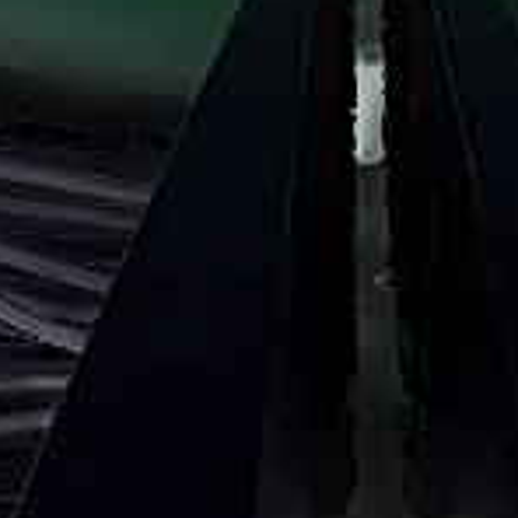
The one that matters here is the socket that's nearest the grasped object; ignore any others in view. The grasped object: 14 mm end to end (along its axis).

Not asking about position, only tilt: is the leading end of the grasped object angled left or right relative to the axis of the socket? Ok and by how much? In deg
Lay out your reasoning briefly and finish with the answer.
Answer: Leading end at [365, 167]
10 mm back along its center line: [367, 83]
If it were straight, that would be at [366, 89]
The difference has a component of 0.6 px right
At about 9.83 px/mm, that's 0.6 / 9.83 = 0.1 mm
Its tail end leans asin(0.1 / 10) = 1° that way, so its leading end points left
So: Left, 1°

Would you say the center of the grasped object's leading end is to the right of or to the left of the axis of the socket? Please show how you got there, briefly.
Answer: Leading end at [365, 167], socket at [398, 283]
Gap along the axis ≈ 8.7 mm
Pushed straight in, it lands at [365, 228]
Its miss has a component of 34.4 px left
Scale that way ≈ 9.2 px/mm
Offset = 34.4 / 9.2 = 3.7 mm
So: Left

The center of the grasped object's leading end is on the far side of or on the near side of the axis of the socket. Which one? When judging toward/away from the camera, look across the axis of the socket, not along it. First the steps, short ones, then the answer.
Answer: Leading end at [365, 167], socket at [398, 283]
Gap along the axis ≈ 8.7 mm
Pushed straight in, it lands at [365, 228]
Its miss has a component of 54.6 px to the far side
Scale that way ≈ 6.19 px/mm
Offset = 54.6 / 6.19 = 8.8 mm
So: Far side

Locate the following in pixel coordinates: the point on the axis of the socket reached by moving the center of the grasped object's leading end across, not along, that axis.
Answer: [401, 221]
